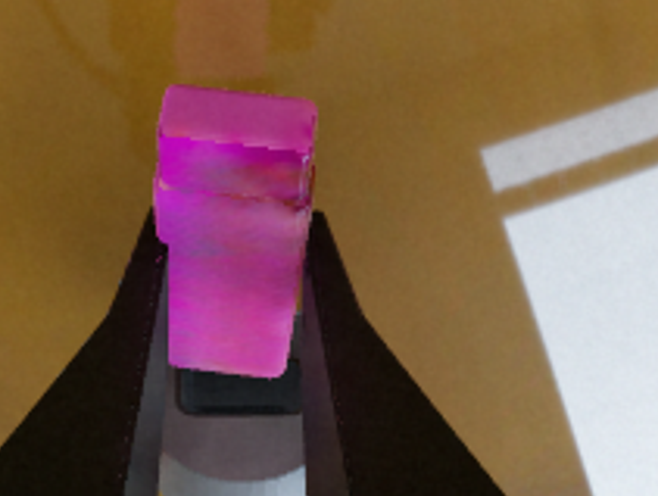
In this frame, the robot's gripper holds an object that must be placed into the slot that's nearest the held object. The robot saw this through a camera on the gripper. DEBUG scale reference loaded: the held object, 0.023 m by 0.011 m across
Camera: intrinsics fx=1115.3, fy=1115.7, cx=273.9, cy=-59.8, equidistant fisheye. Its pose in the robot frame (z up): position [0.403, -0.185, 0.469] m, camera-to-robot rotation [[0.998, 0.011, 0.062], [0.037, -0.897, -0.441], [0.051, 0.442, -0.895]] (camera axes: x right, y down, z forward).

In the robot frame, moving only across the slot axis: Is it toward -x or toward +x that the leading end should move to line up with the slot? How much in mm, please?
3.3 mm +x
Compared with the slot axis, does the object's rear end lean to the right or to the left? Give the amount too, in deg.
0 degrees
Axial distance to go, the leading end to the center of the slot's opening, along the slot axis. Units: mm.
12.0 mm
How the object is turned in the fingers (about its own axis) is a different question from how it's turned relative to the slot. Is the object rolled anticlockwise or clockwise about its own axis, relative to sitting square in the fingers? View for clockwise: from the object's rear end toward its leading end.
Clockwise
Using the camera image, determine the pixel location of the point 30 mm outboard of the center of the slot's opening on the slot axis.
(246, 318)
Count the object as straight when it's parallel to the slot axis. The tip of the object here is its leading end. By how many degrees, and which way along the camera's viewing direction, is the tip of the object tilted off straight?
2° away from the camera
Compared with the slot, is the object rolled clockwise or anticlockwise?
Clockwise
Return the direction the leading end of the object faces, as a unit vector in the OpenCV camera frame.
[-0.06, 0.70, 0.71]
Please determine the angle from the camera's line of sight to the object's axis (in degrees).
24
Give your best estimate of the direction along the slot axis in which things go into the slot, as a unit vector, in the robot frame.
[0.00, -0.96, -0.29]
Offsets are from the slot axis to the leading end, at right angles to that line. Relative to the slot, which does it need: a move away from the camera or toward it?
toward
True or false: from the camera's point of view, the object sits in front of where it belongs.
False
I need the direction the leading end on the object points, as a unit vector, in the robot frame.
[0.00, -0.94, -0.33]
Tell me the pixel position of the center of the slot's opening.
(242, 386)
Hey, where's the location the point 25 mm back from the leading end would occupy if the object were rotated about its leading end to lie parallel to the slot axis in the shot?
(228, 288)
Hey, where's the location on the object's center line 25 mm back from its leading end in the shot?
(229, 294)
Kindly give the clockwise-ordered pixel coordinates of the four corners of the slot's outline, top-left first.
(182, 360), (300, 359), (303, 412), (182, 413)
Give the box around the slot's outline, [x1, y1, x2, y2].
[182, 359, 303, 413]
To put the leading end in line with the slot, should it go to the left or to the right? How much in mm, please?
3.4 mm right
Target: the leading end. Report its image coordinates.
(226, 351)
